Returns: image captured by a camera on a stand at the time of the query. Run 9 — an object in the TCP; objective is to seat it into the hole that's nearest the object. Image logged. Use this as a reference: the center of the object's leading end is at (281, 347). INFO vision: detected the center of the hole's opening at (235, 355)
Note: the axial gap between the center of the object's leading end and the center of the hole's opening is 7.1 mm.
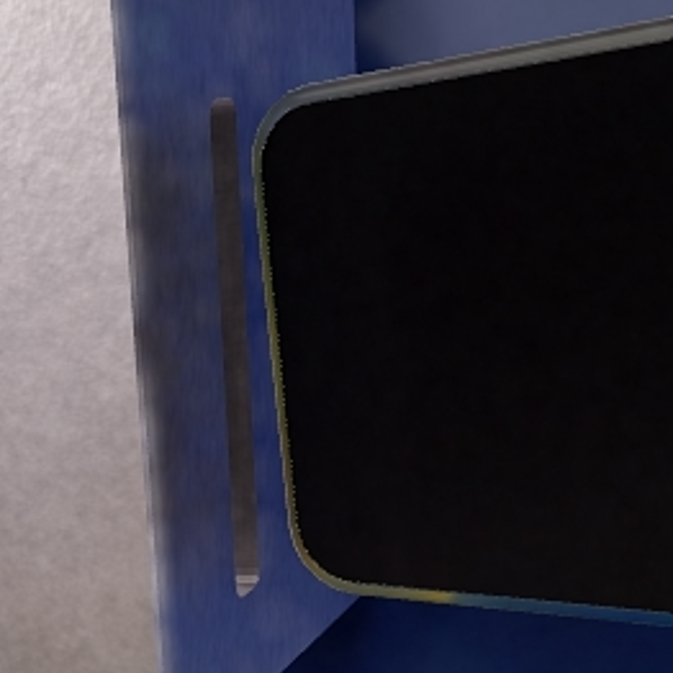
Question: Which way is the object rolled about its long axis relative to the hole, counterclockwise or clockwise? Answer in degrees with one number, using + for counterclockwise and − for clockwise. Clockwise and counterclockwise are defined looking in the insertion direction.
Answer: 1
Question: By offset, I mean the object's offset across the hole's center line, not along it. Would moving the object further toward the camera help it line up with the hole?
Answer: Yes
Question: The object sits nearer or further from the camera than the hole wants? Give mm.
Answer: Further, 2.0 mm.
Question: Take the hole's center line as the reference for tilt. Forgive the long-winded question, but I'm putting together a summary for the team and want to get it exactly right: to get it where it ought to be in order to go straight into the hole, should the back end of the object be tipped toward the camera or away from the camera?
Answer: Away
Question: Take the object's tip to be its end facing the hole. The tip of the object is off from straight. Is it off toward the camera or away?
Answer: away
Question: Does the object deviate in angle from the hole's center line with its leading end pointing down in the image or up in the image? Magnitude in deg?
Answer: 1° down
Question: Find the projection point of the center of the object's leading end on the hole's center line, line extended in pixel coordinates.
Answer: (277, 354)
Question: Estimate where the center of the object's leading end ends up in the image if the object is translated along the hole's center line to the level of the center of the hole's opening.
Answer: (240, 348)
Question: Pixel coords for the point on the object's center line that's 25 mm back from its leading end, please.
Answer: (423, 342)
